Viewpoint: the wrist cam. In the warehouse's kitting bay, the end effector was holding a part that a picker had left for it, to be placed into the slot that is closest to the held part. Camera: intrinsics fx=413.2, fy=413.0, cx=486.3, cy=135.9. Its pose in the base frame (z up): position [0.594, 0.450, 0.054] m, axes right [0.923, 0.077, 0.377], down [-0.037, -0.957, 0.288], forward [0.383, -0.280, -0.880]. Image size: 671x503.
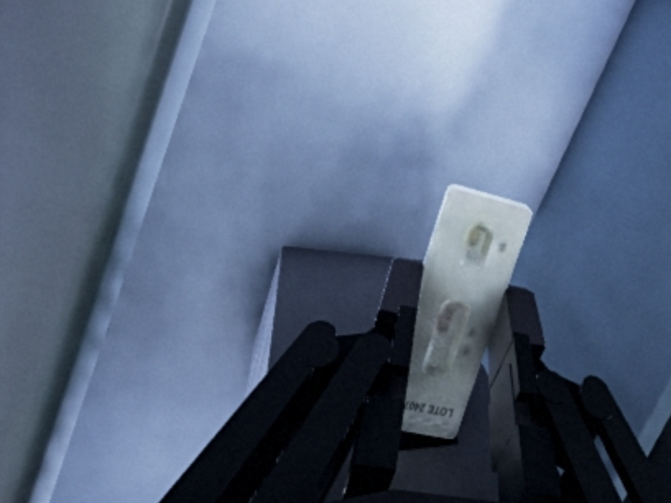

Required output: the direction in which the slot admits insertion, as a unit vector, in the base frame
[-0.28, -0.96, 0.00]

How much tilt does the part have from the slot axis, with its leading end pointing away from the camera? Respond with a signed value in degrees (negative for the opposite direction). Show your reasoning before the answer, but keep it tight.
Leading end at (414, 426)
50 mm back along its center line: (470, 260)
If it were straight, that would be at (473, 267)
The difference has a component of 5.6 px away from the camera
At about 1.76 px/mm, that's 5.6 / 1.76 = 3.2 mm
Its back end leans asin(3.2 / 50) = 4° that way, so its leading end points toward the camera
So: -4

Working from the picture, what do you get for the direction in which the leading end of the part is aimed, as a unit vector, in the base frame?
[-0.28, -0.96, 0.07]

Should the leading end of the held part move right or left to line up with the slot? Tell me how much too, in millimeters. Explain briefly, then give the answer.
Leading end at (414, 426), slot at (413, 435)
Gap along the axis ≈ 2.8 mm
Pushed straight in, it lands at (411, 434)
Its miss has a component of 1.4 px left
Scale that way ≈ 3.62 px/mm
Offset = 1.4 / 3.62 = 0.4 mm
So: right, 0.4 mm

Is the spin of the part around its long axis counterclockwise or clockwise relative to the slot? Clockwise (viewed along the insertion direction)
clockwise

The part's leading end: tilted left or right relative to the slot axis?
right

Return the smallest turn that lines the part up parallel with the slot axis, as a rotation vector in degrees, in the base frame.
[4, -1, 0]

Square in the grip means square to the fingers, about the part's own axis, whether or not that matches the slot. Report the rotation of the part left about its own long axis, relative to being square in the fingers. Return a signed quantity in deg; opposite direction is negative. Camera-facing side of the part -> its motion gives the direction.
0
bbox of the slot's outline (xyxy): [364, 418, 459, 454]
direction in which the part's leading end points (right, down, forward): [-0.31, 0.95, 0.10]
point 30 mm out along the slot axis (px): (447, 343)
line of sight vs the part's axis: 49°
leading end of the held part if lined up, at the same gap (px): (416, 426)
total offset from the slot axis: 0.4 mm
